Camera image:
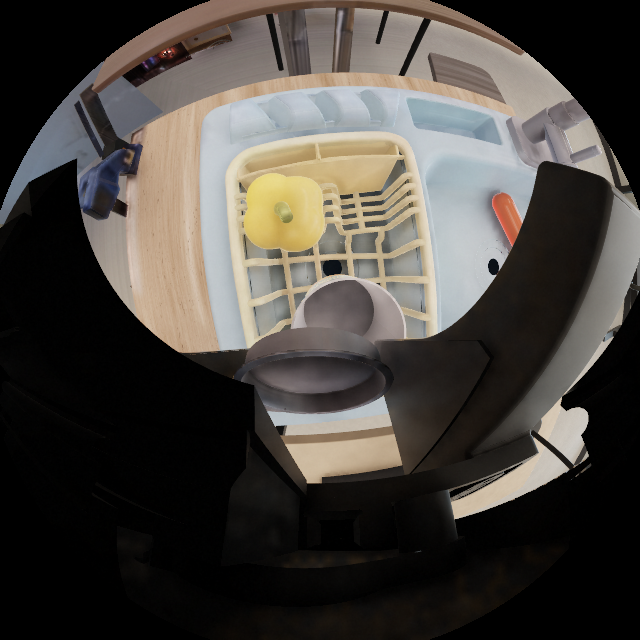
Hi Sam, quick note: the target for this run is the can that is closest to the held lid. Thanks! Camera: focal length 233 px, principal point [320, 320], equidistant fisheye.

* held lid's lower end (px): [313, 367]
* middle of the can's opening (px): [349, 337]
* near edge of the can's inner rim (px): [341, 279]
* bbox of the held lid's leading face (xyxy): [245, 326, 380, 392]
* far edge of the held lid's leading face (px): [324, 391]
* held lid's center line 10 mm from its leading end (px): [313, 388]
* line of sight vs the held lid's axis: 62°
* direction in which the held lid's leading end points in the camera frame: [-0.03, -0.77, 0.63]
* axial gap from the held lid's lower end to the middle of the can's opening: 21 mm
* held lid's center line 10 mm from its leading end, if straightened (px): [312, 377]
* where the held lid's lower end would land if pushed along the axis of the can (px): [314, 351]
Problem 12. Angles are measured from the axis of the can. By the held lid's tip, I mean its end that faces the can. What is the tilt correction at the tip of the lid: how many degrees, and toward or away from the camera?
39° away from the camera
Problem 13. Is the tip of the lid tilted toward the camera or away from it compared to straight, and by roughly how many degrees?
Toward the camera, 39°
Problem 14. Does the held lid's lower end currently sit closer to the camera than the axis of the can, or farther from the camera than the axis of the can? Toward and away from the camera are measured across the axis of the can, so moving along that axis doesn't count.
farther
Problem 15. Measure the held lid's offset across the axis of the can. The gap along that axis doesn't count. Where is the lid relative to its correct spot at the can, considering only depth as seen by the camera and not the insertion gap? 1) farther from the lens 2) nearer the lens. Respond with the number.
1
